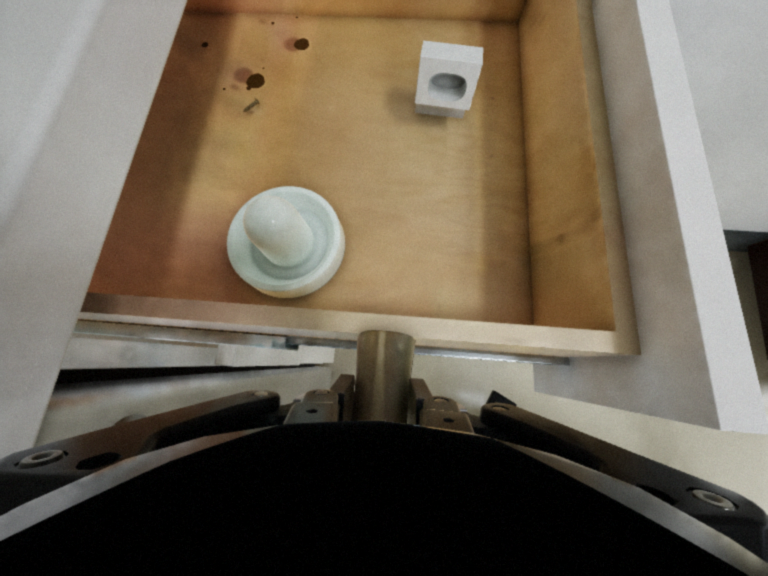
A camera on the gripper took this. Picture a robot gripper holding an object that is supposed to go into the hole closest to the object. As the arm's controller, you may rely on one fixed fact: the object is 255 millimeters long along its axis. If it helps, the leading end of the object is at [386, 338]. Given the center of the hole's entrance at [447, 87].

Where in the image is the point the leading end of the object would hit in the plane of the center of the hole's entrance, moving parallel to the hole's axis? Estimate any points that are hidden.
[426, 102]
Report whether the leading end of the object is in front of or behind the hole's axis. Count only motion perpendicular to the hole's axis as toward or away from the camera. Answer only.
behind
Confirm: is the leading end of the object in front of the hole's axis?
no
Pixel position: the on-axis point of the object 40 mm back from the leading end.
[379, 412]
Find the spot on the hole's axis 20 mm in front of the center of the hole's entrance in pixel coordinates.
[445, 101]
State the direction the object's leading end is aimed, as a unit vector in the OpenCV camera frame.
[0.09, -0.76, 0.65]
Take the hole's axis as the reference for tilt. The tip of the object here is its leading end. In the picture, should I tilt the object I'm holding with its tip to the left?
No
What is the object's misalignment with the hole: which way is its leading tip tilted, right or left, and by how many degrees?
Left, 4 degrees
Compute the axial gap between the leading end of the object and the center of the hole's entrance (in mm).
228 mm
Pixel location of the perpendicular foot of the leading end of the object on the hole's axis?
[418, 335]
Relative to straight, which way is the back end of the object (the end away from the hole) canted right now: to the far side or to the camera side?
Camera side
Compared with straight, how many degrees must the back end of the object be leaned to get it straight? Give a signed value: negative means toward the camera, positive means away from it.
+13°
